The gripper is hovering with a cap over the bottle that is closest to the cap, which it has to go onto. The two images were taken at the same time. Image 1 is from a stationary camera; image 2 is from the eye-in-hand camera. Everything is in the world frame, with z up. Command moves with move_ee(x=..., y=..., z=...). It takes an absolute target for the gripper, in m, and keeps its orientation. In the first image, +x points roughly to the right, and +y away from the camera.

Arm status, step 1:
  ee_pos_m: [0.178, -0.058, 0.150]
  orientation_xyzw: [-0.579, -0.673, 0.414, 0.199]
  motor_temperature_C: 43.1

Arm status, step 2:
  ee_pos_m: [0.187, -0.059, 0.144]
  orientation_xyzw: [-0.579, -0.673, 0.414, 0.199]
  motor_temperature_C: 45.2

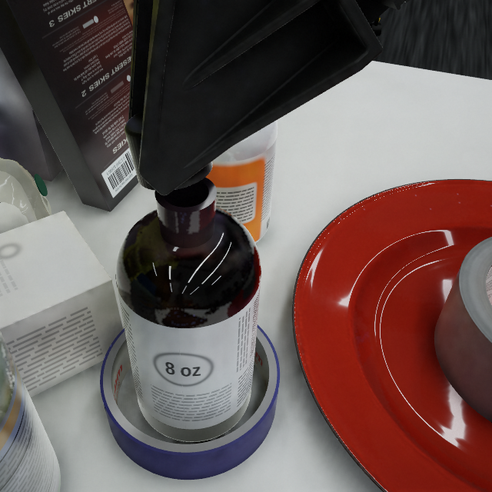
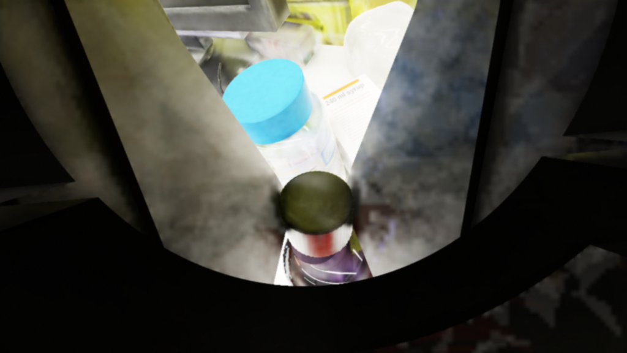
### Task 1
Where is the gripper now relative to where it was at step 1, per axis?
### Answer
[0.009, -0.001, -0.006]
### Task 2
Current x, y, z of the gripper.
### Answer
[0.187, -0.059, 0.144]
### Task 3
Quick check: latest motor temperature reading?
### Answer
45.2 C
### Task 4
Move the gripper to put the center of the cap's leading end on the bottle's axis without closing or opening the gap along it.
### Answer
move_ee(x=0.190, y=-0.062, z=0.144)
